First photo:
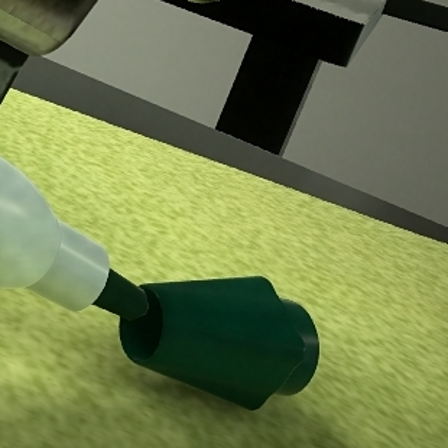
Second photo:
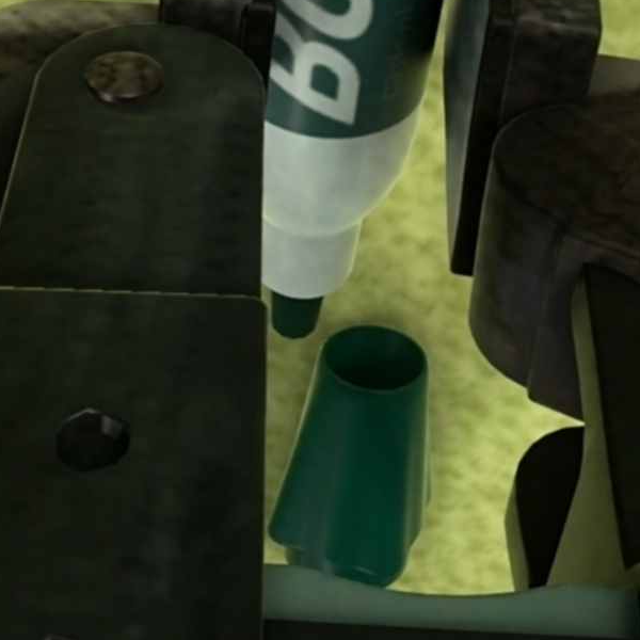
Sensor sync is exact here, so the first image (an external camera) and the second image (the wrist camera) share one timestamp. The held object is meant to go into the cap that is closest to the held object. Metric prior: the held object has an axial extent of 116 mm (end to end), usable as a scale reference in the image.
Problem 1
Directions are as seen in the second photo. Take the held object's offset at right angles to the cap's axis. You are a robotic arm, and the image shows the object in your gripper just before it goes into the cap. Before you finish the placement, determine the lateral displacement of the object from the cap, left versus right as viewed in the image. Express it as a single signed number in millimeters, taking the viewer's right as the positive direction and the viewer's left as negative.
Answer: -9.0 mm

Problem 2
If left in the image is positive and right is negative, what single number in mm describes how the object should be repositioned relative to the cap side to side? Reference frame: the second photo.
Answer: -9.0 mm

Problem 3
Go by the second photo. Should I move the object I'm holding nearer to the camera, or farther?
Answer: I should move it farther.

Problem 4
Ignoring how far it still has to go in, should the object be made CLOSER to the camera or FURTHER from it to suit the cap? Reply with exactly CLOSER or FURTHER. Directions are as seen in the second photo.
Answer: FURTHER

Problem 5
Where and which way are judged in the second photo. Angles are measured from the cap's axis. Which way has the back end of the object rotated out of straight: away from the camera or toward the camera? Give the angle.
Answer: Toward the camera, 16°

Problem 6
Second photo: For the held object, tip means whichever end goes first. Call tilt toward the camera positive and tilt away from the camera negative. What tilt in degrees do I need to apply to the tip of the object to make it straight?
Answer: +16°
